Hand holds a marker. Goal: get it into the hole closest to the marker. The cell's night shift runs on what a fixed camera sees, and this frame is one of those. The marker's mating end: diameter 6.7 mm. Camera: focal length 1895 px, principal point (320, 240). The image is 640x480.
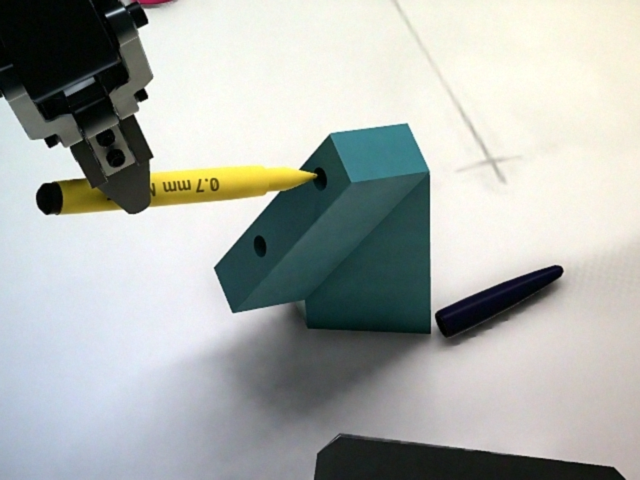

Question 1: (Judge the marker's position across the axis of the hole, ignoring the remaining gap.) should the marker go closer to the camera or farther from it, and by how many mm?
farther from the camera, 1.1 mm
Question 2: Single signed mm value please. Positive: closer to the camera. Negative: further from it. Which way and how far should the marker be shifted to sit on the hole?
-1.1
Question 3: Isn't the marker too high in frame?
Yes
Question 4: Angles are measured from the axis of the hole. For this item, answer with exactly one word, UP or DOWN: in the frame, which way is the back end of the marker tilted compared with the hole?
UP
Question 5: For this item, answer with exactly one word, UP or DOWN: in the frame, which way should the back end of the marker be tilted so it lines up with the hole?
DOWN
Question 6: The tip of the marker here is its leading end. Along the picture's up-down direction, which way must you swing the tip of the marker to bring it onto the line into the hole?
Upward
